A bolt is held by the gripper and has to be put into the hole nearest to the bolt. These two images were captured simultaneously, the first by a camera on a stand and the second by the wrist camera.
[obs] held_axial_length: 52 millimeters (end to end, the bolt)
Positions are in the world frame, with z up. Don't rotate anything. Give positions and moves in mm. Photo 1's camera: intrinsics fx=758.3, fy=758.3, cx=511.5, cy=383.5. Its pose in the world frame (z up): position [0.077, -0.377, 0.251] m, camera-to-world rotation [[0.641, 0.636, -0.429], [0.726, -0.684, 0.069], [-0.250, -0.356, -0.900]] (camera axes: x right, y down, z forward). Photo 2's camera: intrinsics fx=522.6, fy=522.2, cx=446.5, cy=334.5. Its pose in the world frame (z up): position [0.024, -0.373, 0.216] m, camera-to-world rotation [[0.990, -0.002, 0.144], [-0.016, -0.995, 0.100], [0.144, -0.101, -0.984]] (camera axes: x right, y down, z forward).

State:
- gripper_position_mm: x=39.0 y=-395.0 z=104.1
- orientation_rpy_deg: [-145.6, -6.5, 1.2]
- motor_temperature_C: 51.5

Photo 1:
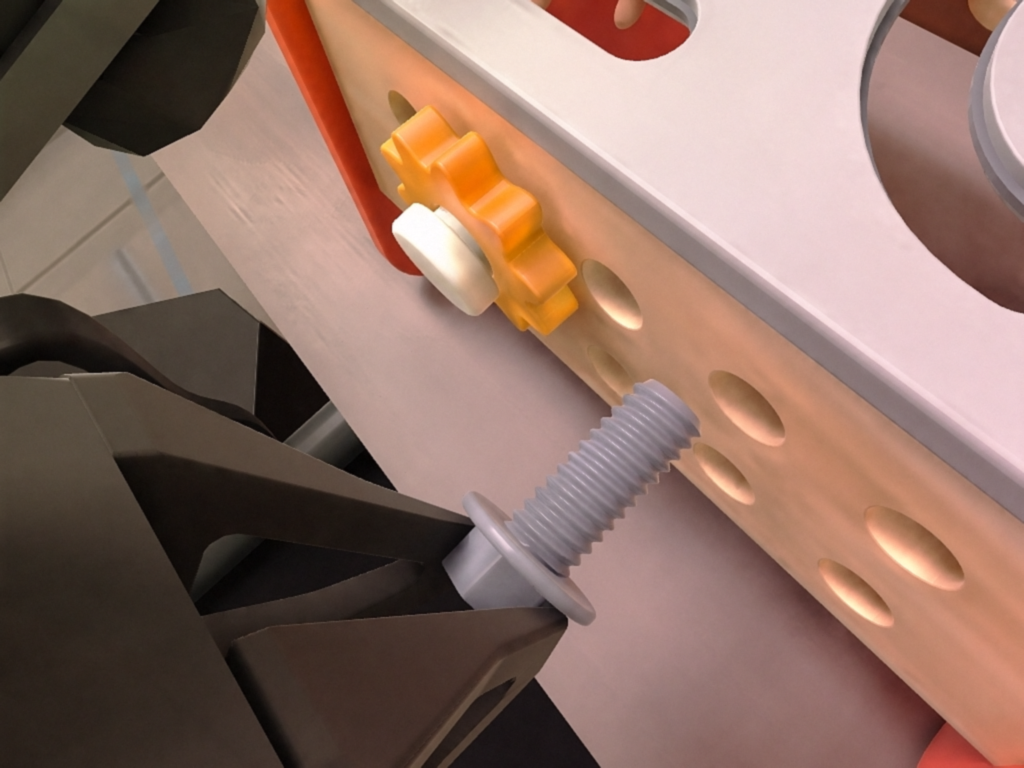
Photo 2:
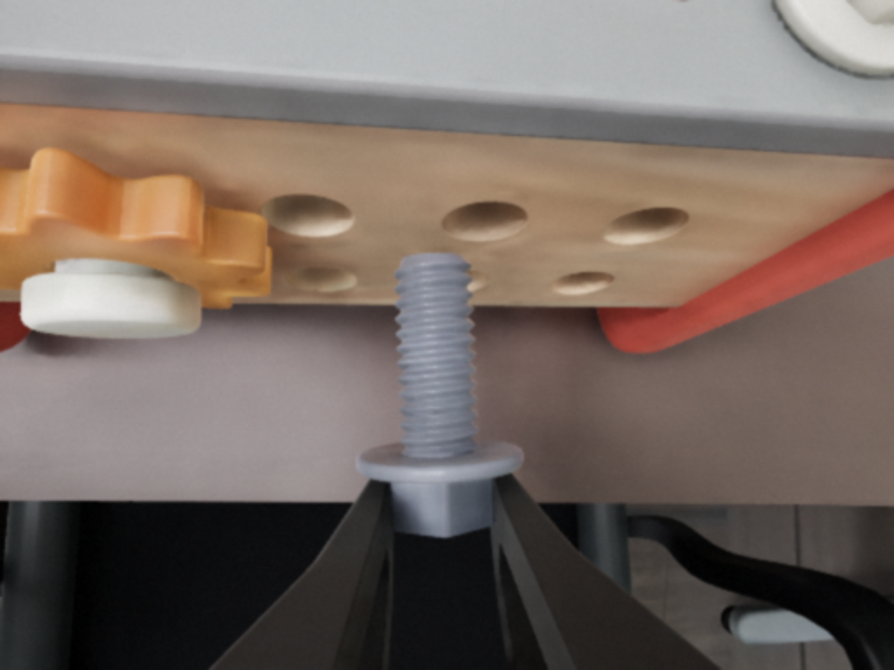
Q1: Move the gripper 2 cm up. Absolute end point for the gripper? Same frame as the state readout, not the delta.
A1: x=39.0 y=-395.0 z=124.1
